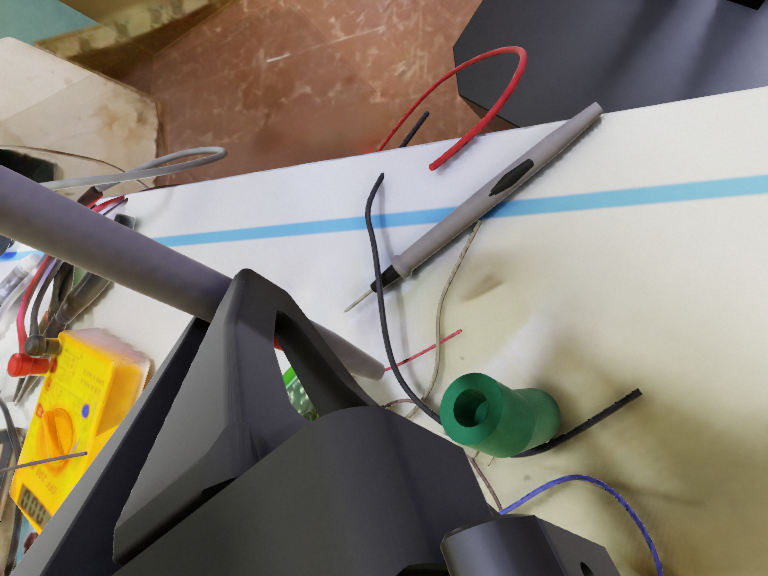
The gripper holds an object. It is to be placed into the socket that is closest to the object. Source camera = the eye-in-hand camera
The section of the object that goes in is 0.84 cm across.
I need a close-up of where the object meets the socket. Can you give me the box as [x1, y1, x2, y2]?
[330, 280, 590, 540]
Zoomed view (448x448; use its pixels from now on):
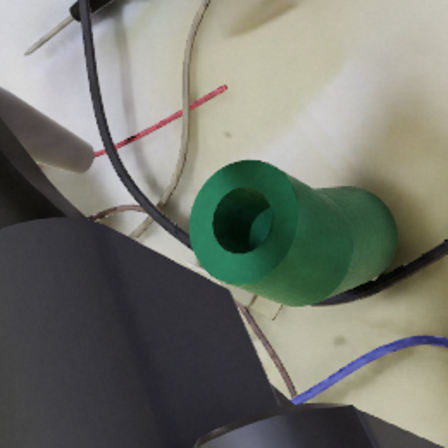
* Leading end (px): x=81, y=158
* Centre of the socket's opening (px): x=241, y=220
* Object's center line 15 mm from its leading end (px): x=30, y=134
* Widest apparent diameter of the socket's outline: 68 px
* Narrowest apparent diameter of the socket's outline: 57 px
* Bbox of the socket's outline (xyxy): [212, 187, 271, 253]
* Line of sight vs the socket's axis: 33°
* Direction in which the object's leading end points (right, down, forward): [0.56, 0.37, 0.74]

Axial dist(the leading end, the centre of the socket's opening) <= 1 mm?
No
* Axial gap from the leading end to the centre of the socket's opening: 46.5 mm
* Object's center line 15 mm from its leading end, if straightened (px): x=26, y=132
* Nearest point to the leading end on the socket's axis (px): x=107, y=156
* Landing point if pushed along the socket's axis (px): x=217, y=220

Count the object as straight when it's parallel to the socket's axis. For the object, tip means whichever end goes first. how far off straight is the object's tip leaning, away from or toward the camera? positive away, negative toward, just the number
+4°

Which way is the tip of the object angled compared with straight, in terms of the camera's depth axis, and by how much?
Away from the camera, 4°

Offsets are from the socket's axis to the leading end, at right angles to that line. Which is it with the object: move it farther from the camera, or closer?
Move it closer to the camera, 5.4 mm.
